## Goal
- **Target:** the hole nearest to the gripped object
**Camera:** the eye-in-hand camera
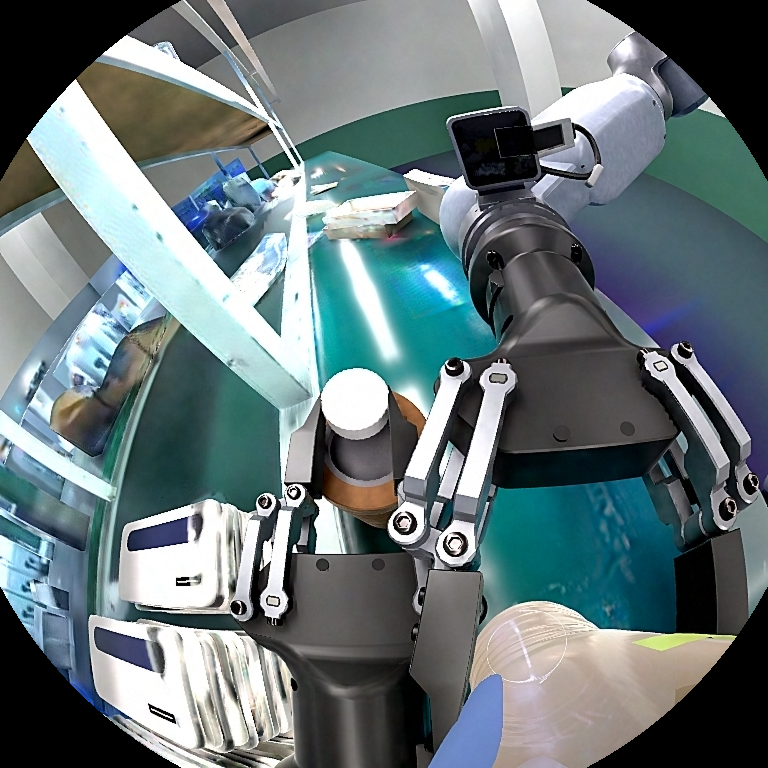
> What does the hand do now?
Swing the gripped object's rear end 4° right and 3° farther from the camera, pivoting on its leading end. Shift the gripped object 2.6 mm right and 19.4 mm closer to the camera. Then push it straight in.
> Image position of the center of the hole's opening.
(366, 443)
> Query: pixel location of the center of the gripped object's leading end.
(357, 409)
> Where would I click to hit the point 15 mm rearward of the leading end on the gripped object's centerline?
(354, 397)
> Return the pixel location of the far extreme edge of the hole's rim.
(362, 408)
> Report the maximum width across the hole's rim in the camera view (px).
78 px
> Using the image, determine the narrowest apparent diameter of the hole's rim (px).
72 px
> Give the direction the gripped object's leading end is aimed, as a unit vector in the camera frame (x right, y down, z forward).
[0.04, 0.49, 0.87]
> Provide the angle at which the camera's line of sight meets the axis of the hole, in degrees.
22°
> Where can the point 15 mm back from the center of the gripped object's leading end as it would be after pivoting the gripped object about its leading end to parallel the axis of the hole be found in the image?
(356, 395)
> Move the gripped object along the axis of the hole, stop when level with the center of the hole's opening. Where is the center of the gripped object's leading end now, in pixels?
(358, 412)
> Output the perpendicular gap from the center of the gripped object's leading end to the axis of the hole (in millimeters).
19.5 mm
